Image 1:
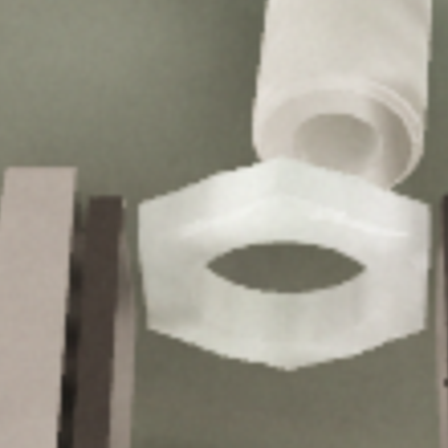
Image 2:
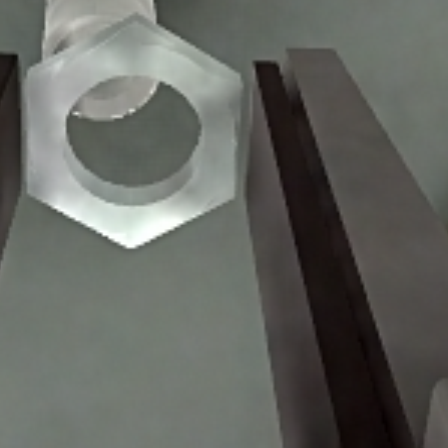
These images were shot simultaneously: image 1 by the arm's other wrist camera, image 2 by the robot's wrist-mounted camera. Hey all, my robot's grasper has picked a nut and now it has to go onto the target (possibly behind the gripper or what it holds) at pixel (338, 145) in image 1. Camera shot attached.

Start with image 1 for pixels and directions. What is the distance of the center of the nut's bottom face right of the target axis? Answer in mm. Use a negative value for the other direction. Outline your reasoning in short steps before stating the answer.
Leading end at (286,243), target at (338,145)
Gap along the axis ≈ 8.9 mm
Pushed straight on, it lands at (297,141)
Its miss has a component of 41.1 px left
Scale that way ≈ 15.72 px/mm
Offset = 41.1 / 15.72 = 2.6 mm
=> -2.6

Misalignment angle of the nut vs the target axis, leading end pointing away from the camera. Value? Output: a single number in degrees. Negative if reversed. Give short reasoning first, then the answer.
Leading end at (286,243)
10 mm back along its center line: (283,384)
If it were straight, that would be at (273,368)
The difference has a component of 17.5 px farther from the camera
At about 10.91 px/mm, that's 17.5 / 10.91 = 1.6 mm
Its tail end leans asin(1.6 / 10) = 9° that way, so its leading end points closer to the camera
=> -9

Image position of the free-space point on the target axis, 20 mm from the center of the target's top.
(316,386)

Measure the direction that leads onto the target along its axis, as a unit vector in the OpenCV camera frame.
[0.04, -0.74, 0.67]

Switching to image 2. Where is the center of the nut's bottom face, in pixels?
(133,125)

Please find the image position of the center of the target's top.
(101,72)

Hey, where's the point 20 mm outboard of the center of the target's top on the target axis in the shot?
(104,203)

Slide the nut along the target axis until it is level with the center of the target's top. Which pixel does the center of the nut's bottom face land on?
(130,73)

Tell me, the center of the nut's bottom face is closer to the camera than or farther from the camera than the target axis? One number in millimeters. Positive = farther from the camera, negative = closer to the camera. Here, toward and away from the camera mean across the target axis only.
0.3
